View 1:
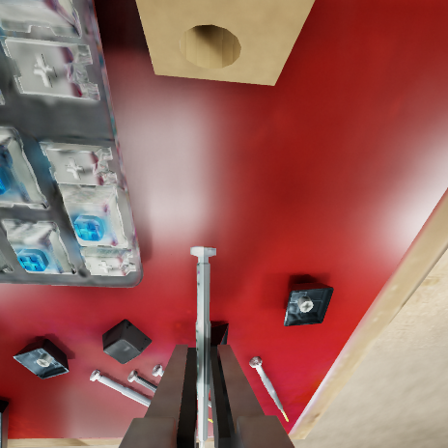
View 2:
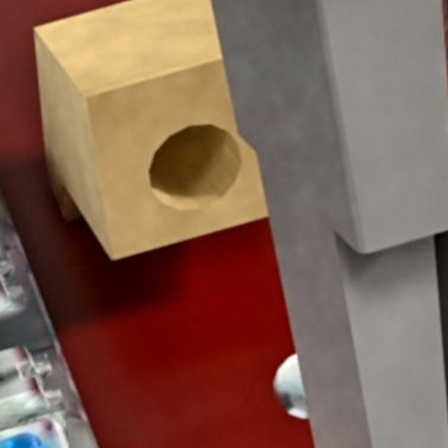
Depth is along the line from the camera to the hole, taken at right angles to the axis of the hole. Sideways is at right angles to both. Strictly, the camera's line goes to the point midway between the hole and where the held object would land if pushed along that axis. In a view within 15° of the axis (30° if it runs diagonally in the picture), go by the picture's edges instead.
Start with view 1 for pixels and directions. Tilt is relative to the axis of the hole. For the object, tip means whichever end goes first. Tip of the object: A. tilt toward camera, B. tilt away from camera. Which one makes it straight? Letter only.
A
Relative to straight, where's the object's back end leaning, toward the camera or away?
It's leaning toward the camera.
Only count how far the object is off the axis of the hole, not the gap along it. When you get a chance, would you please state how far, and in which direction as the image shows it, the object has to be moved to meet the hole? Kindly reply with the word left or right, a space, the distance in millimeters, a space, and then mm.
right 0.9 mm
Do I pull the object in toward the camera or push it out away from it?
Pull it in toward the camera, 8.9 mm.
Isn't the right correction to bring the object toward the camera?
Yes
